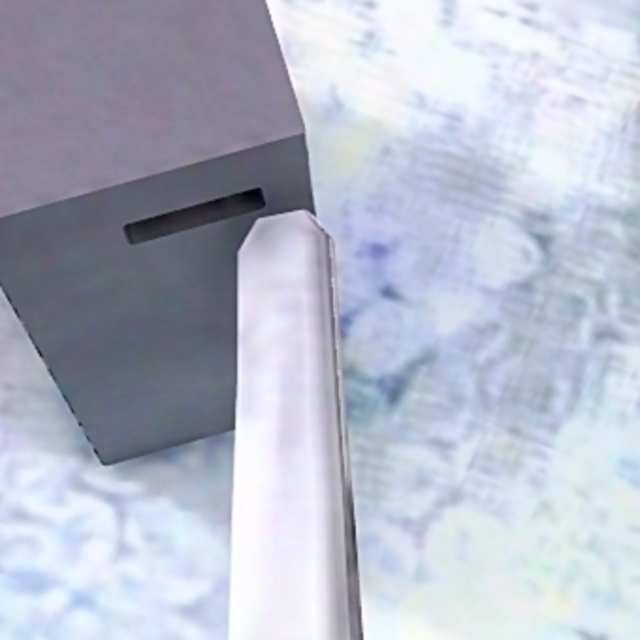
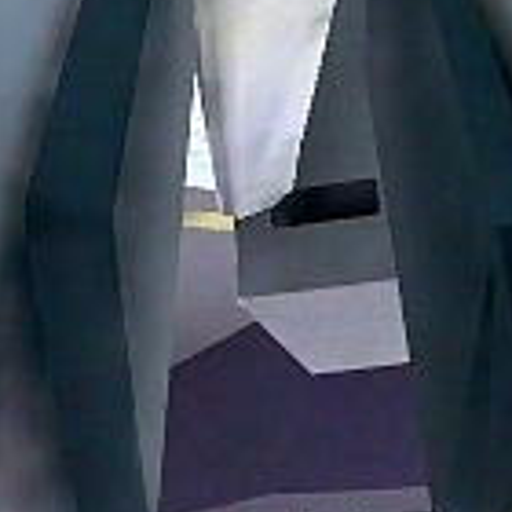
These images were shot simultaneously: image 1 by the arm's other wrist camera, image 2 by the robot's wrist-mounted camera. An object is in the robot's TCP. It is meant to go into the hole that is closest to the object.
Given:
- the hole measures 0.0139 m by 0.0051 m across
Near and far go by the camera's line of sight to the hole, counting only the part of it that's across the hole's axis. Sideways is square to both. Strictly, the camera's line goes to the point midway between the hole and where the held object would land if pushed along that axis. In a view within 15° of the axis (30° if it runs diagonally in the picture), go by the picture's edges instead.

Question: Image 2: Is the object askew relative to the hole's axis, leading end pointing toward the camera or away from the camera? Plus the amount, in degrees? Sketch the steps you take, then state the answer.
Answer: Leading end at (254, 203)
50 mm back along its center line: (263, 3)
If it were straight, that would be at (119, 8)
The difference has a component of 59.5 px toward the camera
At about 9.52 px/mm, that's 59.5 / 9.52 = 6.2 mm
Its rear end leans asin(6.2 / 50) = 7° that way, so its leading end points away from the camera
So: away, 7°

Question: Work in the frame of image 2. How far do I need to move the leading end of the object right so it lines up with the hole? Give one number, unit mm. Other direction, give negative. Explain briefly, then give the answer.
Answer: Leading end at (254, 203), hole at (324, 203)
Gap along the axis ≈ 2.6 mm
Pushed straight in, it lands at (259, 210)
Its miss has a component of 57.9 px left
Scale that way ≈ 7.86 px/mm
Offset = 57.9 / 7.86 = 7.4 mm
So: +7.4

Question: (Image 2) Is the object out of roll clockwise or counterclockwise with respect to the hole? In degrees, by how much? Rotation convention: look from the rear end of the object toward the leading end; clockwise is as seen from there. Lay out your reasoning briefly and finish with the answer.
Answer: Across its leading end, its midline runs from (227, 213) to (282, 192)
Matched to the hole, that would run from (225, 204) to (284, 201)
So it's rolled about 20° counterclockwise
So: counterclockwise, 20°
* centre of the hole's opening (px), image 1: (194, 216)
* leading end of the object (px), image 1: (285, 218)
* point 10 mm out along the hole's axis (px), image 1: (221, 309)
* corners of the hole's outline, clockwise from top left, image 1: (121, 225), (262, 186), (266, 207), (128, 246)
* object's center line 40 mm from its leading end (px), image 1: (293, 624)
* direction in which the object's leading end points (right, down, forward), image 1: [-0.02, -0.95, 0.32]
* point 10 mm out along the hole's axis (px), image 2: (308, 175)
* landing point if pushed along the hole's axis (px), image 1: (278, 194)
